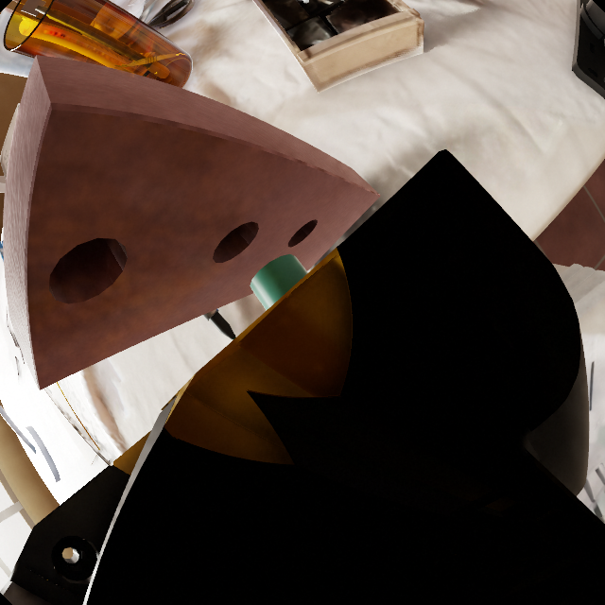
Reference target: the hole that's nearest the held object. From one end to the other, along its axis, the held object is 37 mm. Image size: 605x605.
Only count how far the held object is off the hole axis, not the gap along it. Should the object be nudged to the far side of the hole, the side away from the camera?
Yes

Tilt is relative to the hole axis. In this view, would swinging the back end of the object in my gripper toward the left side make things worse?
Yes

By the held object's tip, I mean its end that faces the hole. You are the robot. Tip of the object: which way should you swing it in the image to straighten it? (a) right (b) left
b

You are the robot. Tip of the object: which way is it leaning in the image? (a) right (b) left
a

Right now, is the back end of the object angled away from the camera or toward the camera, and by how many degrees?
Toward the camera, 9.6 degrees

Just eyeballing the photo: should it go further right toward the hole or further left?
It should go further left.

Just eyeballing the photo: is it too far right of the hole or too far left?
It's too far right.
